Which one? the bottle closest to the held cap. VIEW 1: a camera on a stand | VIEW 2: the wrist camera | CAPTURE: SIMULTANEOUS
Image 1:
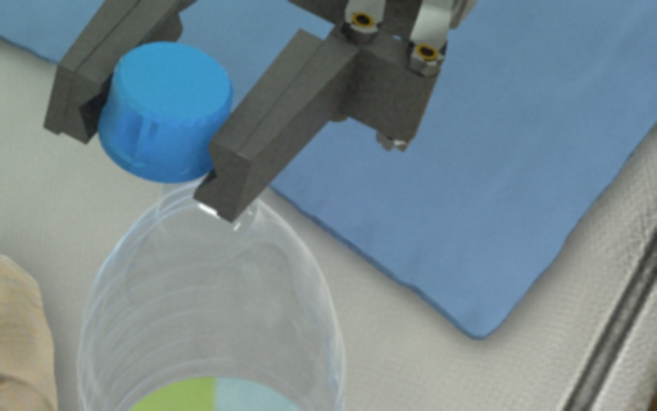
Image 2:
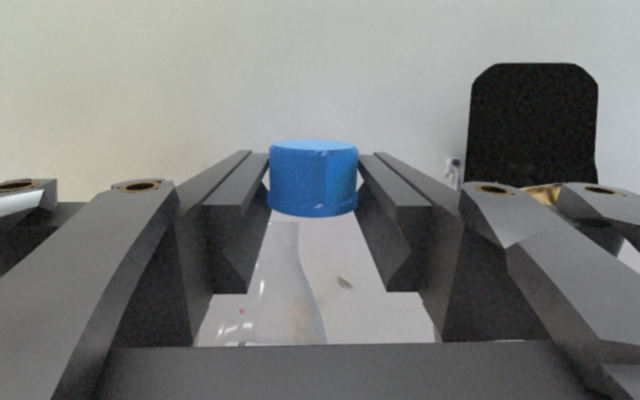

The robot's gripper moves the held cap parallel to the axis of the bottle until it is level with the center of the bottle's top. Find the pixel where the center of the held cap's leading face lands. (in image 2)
[311, 224]

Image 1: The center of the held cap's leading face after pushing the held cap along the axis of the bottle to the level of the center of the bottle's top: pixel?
[161, 154]

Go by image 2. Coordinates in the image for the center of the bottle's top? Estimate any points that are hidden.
[265, 220]

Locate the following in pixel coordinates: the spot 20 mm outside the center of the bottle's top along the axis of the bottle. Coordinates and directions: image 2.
[269, 168]

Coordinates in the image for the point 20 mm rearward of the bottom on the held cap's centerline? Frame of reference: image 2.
[313, 146]

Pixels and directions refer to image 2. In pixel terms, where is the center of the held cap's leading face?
[312, 201]

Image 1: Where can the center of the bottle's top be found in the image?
[207, 200]

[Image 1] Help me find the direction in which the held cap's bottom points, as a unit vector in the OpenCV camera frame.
[-0.23, 0.69, 0.69]

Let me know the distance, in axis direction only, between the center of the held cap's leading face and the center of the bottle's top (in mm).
8.5 mm

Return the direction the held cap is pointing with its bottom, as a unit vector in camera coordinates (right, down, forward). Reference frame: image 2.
[-0.03, 0.95, 0.31]

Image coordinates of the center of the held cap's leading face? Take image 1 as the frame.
[160, 137]

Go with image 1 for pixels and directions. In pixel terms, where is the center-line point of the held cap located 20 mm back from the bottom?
[174, 82]

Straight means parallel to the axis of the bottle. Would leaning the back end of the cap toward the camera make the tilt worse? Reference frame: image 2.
Yes

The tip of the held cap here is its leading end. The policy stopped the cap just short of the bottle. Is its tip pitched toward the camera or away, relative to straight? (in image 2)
Its tip is pitched away from the camera.

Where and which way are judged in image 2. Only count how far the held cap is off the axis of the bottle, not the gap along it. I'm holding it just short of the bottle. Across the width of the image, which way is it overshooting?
To the right.

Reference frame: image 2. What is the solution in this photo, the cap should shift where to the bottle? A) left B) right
A

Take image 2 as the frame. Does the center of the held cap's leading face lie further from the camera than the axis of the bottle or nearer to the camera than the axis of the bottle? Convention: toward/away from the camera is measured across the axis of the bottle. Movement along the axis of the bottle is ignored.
nearer

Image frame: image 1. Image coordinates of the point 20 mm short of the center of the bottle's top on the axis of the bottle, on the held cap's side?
[207, 161]

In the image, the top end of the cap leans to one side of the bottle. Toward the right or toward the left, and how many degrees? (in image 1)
Toward the right, 12°
